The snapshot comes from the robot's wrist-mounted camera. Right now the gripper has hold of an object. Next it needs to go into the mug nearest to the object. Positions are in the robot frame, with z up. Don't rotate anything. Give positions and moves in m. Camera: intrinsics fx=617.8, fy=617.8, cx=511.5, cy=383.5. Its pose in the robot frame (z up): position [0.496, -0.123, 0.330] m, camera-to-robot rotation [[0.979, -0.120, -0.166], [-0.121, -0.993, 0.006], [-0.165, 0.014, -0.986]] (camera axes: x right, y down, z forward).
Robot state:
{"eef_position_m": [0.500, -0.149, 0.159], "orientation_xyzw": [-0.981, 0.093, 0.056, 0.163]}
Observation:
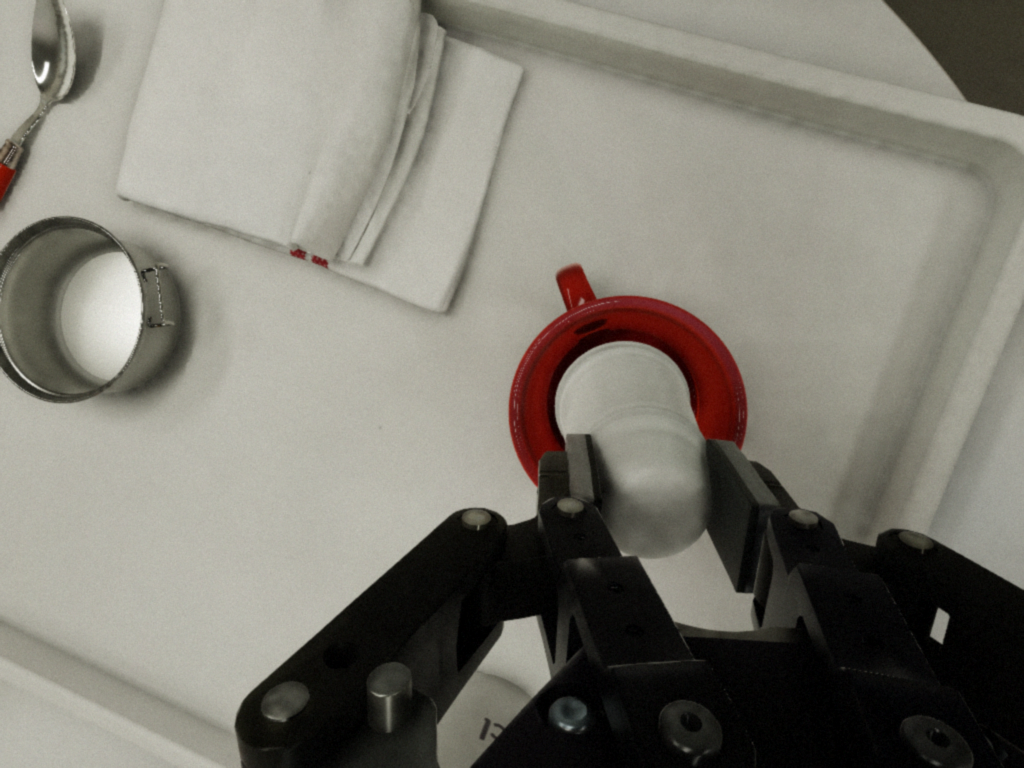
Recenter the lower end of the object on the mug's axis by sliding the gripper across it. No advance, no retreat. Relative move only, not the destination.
[0.001, -0.005, 0.000]
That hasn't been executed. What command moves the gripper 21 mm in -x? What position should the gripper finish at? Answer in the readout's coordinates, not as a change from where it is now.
[0.479, -0.149, 0.159]
